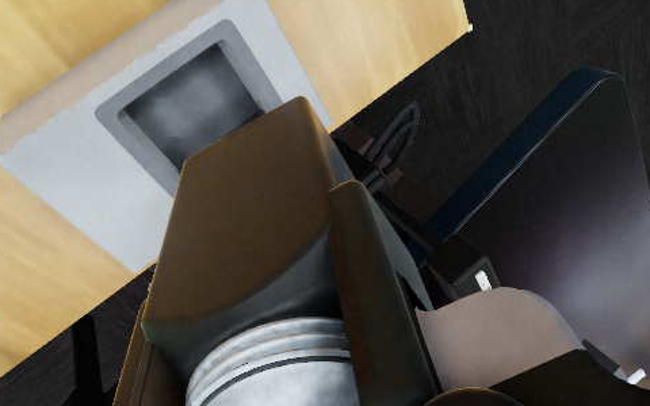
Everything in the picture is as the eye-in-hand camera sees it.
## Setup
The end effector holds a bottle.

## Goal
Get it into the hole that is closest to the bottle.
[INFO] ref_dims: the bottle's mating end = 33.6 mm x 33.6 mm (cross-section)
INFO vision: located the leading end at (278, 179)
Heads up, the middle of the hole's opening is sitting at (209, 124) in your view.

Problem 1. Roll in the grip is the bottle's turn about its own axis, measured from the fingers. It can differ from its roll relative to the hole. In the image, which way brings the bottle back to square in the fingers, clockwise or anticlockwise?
anticlockwise
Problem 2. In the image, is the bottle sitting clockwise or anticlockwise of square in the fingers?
clockwise
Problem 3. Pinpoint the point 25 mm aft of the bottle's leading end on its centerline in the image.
(284, 241)
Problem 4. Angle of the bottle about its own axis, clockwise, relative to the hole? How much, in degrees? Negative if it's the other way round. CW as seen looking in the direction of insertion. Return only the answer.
-1
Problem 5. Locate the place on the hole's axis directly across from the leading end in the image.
(256, 184)
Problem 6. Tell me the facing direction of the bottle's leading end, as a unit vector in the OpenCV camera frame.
[-0.14, -0.52, 0.84]
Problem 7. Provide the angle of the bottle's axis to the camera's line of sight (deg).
30
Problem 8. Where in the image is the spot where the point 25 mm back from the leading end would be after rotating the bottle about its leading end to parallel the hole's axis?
(324, 231)
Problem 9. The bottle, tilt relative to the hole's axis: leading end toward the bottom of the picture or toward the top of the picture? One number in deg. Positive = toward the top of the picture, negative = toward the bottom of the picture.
2
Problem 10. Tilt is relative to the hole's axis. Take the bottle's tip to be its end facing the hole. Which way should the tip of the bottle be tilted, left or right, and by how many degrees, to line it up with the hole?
Left, 19 degrees
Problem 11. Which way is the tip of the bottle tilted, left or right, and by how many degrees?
Right, 19 degrees
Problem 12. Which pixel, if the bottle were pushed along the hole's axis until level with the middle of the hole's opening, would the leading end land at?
(226, 121)
